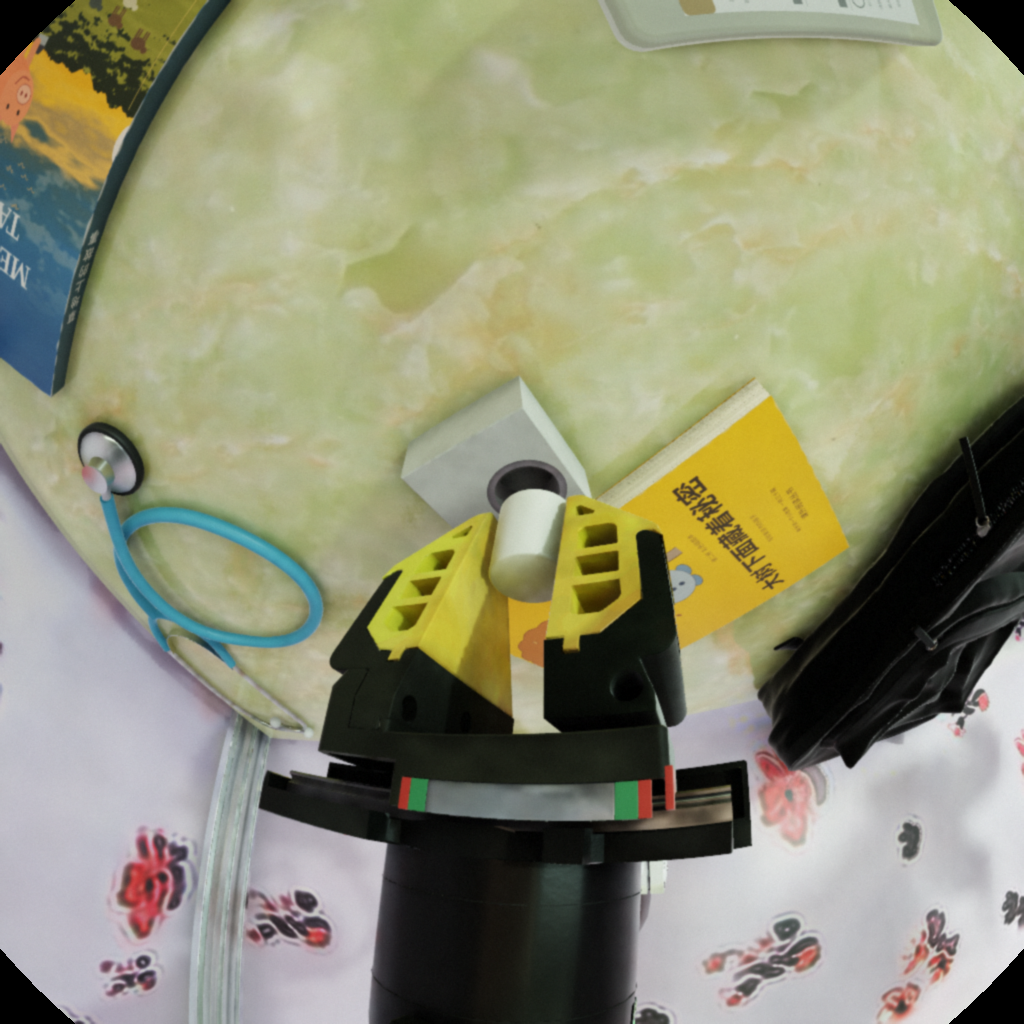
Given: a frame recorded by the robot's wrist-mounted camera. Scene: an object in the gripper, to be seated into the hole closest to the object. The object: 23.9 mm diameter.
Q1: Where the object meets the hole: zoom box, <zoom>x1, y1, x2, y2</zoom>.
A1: <zoom>380, 340, 650, 610</zoom>
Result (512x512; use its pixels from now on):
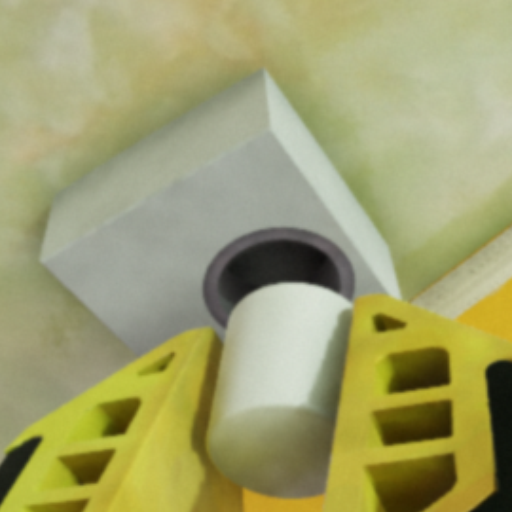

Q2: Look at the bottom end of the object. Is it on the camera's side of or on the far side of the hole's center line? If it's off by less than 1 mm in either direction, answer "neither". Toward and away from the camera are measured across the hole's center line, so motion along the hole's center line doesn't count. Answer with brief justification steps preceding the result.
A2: Leading end at (297, 336), hole at (279, 288)
Gap along the axis ≈ 29.6 mm
Pushed straight in, it lands at (285, 231)
Its miss has a component of 56.1 px towards the camera
Scale that way ≈ 3.87 px/mm
Offset = 56.1 / 3.87 = 14.5 mm
=> camera's side

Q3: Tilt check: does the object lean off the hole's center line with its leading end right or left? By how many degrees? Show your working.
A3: Leading end at (297, 336)
20 mm back along its center line: (287, 426)
If it were straight, that would be at (307, 425)
The difference has a component of 19.7 px left
At about 6.47 px/mm, that's 19.7 / 6.47 = 3.0 mm
Its back end leans asin(3.0 / 20) = 9° that way, so its leading end points right
=> right, 9°
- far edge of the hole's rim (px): (284, 333)
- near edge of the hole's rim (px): (273, 239)
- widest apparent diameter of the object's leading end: 141 px
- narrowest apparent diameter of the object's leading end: 101 px
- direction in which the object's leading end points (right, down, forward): [0.11, -0.69, 0.72]
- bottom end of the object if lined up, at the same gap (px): (289, 394)
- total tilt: 9°
